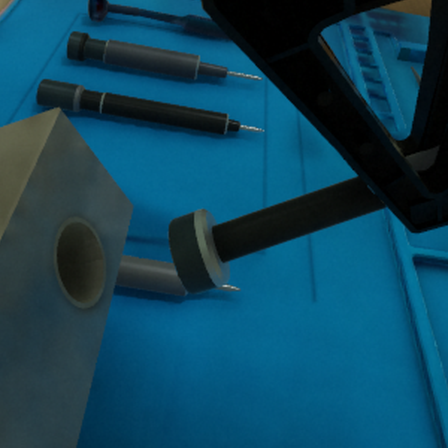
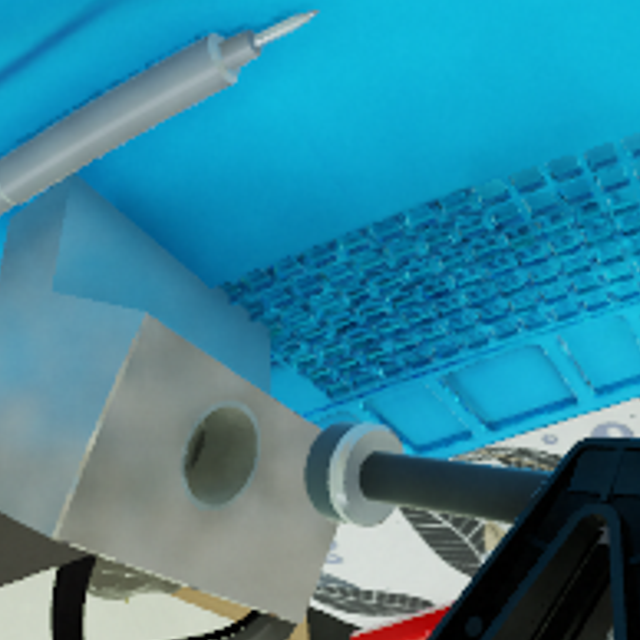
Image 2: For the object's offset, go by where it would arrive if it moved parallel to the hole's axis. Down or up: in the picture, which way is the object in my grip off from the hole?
up

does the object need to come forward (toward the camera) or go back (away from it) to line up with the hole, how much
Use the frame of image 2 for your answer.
forward, 3.1 mm

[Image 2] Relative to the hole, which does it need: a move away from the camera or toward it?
toward

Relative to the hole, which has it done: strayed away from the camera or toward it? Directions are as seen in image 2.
away

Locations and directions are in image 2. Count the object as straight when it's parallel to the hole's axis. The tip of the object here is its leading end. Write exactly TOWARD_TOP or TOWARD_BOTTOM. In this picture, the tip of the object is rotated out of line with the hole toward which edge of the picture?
TOWARD_BOTTOM

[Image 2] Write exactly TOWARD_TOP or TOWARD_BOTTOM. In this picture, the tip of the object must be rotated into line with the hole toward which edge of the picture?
TOWARD_TOP

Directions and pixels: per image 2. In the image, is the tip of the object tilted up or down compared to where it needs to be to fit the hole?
down

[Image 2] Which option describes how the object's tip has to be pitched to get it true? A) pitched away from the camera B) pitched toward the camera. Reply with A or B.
B

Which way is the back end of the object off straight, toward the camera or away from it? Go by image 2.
Toward the camera, by 9°.
